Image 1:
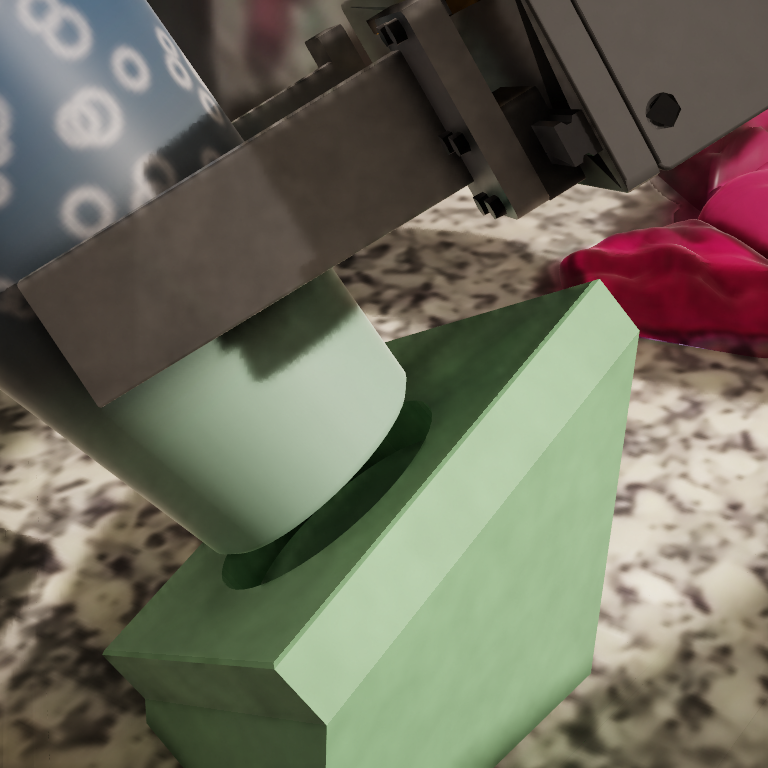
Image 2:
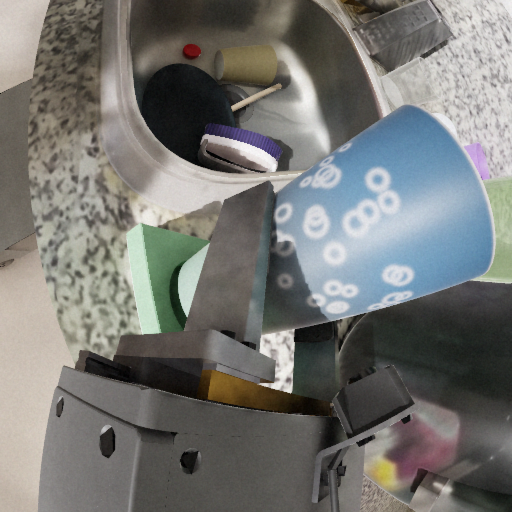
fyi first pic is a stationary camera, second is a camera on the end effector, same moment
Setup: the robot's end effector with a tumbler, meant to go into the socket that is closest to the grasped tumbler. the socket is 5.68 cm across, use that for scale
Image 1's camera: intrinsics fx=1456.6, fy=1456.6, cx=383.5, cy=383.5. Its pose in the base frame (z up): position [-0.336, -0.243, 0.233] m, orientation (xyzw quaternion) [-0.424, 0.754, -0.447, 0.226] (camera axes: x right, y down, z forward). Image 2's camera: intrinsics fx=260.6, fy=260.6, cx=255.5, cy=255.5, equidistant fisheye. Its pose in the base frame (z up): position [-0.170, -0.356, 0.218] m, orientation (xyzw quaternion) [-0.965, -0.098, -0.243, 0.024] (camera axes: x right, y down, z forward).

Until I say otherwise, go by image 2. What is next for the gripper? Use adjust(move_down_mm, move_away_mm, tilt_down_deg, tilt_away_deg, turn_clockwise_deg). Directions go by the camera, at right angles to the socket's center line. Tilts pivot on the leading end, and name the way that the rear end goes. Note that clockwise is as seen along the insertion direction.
adjust(-0.1, 3.5, 2, -1, 0)
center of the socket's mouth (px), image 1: [325, 491]
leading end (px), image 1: [313, 463]
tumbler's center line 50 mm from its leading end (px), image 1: [146, 289]
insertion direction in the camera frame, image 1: [0.62, 0.74, 0.27]
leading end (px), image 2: [208, 299]
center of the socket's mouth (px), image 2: [203, 301]
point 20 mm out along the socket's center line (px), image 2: [227, 292]
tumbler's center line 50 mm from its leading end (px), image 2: [279, 267]
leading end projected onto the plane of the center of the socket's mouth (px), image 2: [200, 302]
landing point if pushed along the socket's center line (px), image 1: [335, 488]
